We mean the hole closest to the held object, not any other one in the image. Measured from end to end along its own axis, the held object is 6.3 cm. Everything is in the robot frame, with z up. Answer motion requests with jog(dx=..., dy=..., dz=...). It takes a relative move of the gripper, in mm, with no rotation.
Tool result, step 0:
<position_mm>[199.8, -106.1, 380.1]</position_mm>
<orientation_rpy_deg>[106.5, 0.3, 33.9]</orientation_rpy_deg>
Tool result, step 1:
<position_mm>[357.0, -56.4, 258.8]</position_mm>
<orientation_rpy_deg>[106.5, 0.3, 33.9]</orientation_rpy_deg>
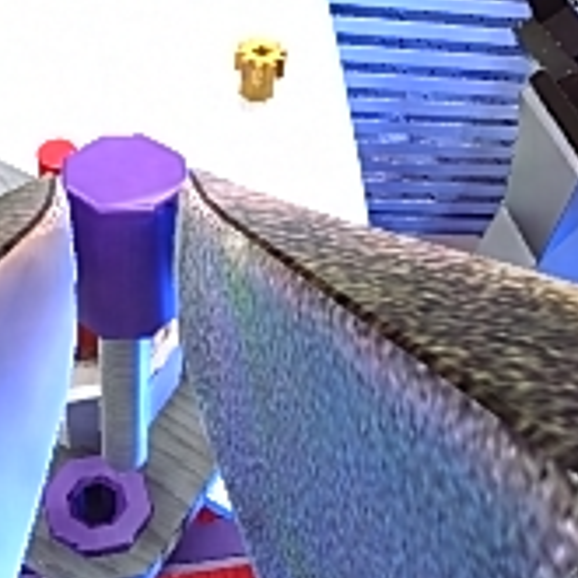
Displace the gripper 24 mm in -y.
jog(dx=0.0, dy=-24.0, dz=0.0)
